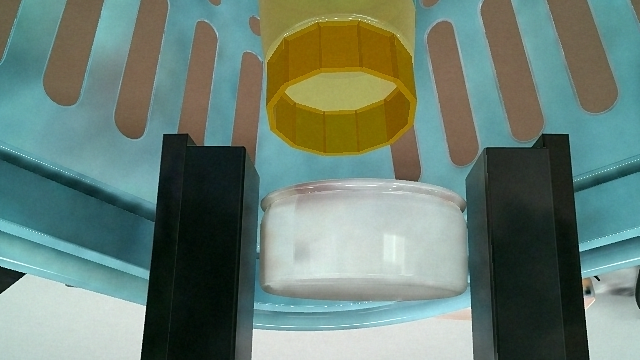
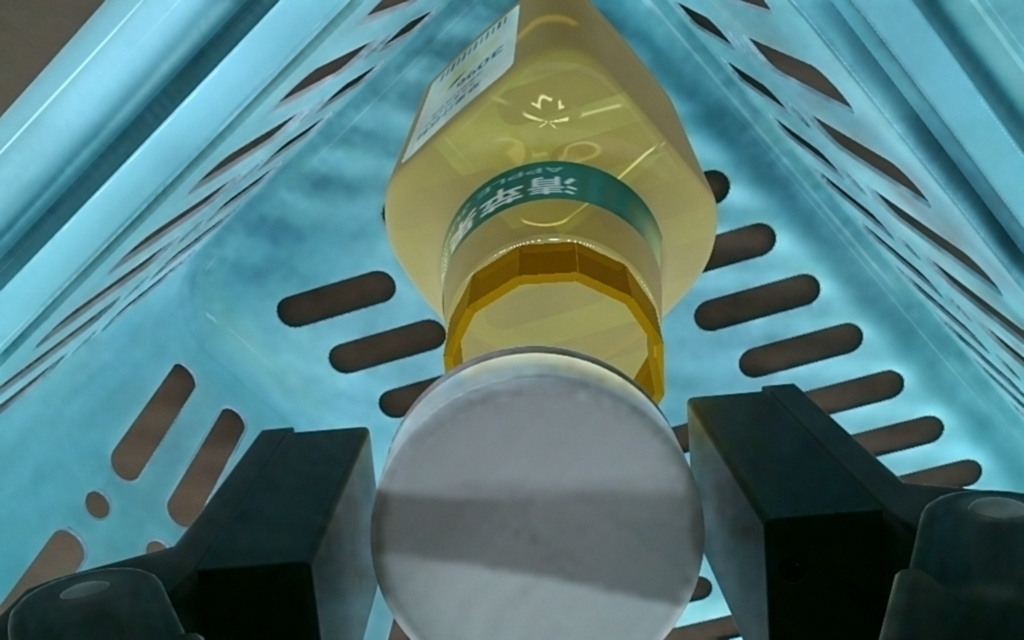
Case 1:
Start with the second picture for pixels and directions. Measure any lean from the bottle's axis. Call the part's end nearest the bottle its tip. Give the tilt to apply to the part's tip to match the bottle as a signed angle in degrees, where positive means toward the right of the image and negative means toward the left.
+2°

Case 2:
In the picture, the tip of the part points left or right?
left

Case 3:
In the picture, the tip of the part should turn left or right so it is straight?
right

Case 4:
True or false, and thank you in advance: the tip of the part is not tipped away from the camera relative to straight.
False

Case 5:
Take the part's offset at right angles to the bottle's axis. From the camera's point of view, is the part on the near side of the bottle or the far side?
The far side.

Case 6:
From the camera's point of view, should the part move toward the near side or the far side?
Toward the near side.

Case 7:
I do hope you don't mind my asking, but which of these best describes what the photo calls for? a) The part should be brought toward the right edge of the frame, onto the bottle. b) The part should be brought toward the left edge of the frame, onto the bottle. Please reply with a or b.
a

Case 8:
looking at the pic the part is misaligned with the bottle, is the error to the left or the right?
to the left
